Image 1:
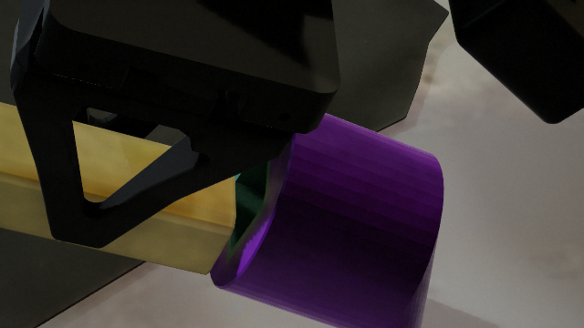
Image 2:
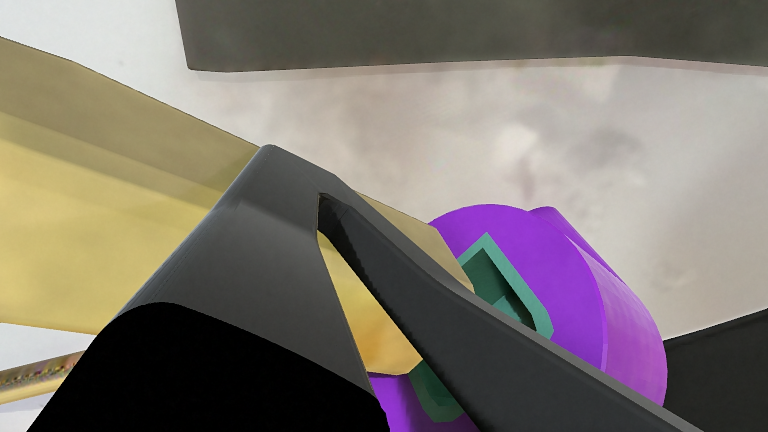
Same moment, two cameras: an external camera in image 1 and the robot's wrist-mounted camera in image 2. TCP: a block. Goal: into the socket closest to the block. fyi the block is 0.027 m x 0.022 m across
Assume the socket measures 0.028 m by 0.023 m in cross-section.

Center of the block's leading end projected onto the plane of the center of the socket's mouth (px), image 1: (236, 220)
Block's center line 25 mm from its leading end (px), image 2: (329, 278)
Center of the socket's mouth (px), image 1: (249, 191)
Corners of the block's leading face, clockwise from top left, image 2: (438, 229), (486, 302), (399, 384), (368, 305)
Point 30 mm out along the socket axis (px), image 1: (151, 156)
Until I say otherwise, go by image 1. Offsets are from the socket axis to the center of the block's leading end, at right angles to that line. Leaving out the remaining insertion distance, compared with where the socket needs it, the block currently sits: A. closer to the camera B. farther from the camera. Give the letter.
B
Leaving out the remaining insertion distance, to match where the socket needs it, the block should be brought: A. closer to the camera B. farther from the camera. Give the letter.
A
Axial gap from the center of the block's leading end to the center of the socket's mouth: 4.3 mm
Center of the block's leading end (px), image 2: (419, 304)
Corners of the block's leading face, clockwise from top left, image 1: (235, 156), (237, 227), (209, 275), (207, 205)
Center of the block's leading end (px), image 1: (222, 215)
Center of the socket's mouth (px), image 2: (461, 328)
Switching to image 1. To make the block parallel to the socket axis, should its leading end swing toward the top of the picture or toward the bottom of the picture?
Down
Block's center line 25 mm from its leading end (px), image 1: (138, 195)
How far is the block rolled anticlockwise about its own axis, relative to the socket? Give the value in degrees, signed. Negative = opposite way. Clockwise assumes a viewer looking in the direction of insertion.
0.6
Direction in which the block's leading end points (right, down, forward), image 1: [0.92, 0.24, 0.32]
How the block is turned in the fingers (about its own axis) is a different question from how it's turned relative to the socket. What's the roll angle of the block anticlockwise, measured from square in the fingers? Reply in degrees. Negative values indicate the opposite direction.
-0.7
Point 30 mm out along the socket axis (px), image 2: (364, 298)
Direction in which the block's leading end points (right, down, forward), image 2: [0.72, 0.32, 0.61]
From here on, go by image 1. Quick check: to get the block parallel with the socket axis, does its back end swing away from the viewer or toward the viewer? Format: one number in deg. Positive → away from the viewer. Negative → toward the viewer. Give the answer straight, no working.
1.3
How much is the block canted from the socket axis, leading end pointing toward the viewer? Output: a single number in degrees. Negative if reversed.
-1.3
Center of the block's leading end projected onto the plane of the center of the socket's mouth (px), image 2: (431, 308)
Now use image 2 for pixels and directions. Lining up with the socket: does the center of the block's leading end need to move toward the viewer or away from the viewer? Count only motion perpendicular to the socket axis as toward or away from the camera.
Toward
